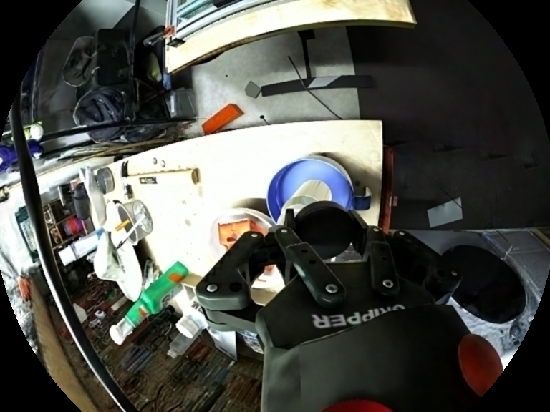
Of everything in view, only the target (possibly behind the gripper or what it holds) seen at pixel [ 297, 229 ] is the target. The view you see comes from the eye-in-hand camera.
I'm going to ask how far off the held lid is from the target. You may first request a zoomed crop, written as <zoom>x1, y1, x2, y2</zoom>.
<zoom>240, 150, 400, 310</zoom>
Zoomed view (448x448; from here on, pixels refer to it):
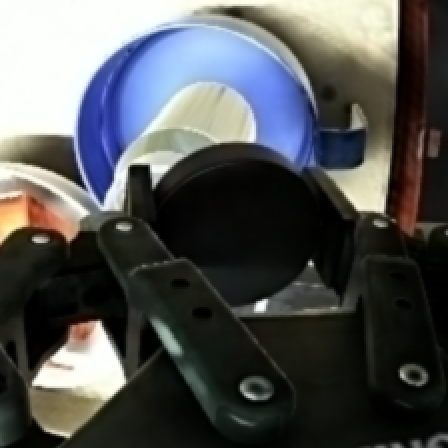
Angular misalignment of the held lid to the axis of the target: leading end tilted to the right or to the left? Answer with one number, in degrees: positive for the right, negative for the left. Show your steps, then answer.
Leading end at [229, 219]
10 mm back along its center line: [235, 238]
If it were straight, that would be at [225, 236]
The difference has a component of 10.6 px to the right
At about 3.57 px/mm, that's 10.6 / 3.57 = 3.0 mm
Its tail end leans asin(3.0 / 10) = 17° that way, so its leading end points to the left
Answer: -17
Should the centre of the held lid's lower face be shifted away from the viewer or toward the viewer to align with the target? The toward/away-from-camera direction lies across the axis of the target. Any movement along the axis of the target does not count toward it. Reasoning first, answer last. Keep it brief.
Leading end at [229, 219], target at [161, 222]
Gap along the axis ≈ 9.7 mm
Pushed straight on, it lands at [233, 205]
Its miss has a component of 42.9 px toward the viewer
Scale that way ≈ 2.8 px/mm
Offset = 42.9 / 2.8 = 15.3 mm
Answer: away
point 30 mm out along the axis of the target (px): [135, 272]
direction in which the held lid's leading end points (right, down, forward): [0.05, -0.42, 0.90]
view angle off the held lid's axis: 33°
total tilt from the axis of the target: 17°
